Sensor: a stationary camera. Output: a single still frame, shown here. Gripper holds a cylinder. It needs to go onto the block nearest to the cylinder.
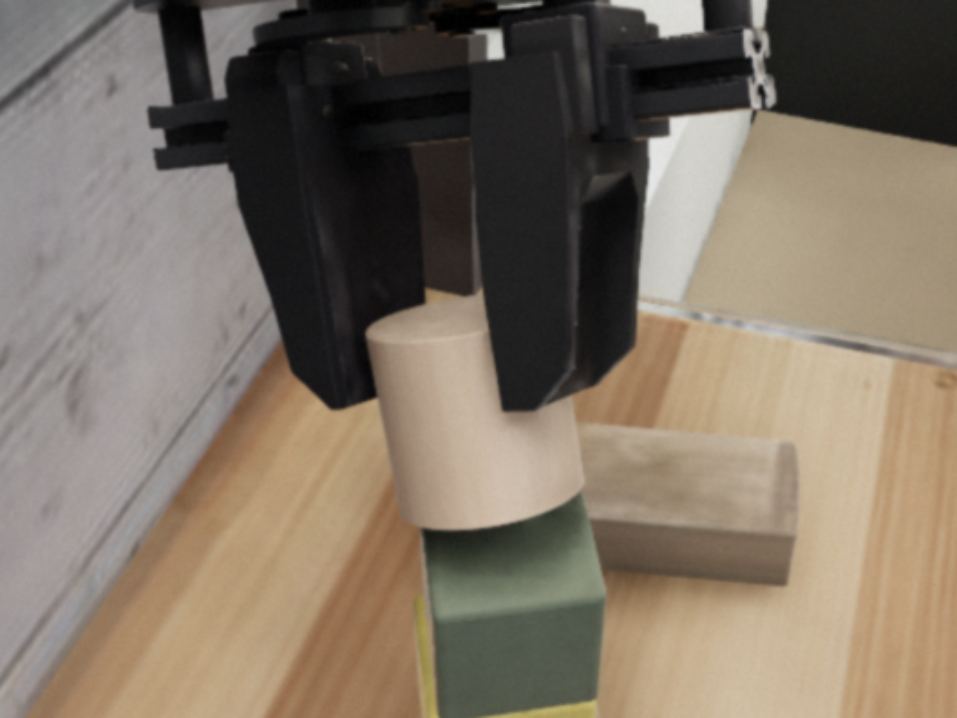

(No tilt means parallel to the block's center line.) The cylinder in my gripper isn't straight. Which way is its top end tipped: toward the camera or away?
Away from the camera.

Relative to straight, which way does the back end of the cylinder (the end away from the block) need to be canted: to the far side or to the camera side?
Camera side

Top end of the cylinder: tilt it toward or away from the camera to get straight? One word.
toward

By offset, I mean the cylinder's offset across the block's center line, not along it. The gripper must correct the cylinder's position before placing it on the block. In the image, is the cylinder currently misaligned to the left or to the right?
To the left

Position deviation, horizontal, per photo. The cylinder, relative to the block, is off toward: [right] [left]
Left

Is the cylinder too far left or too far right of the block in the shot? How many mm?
Left, 2.6 mm

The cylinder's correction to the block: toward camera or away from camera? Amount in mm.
Toward camera, 1.5 mm.

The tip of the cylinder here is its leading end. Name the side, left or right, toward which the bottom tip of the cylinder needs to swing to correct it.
left
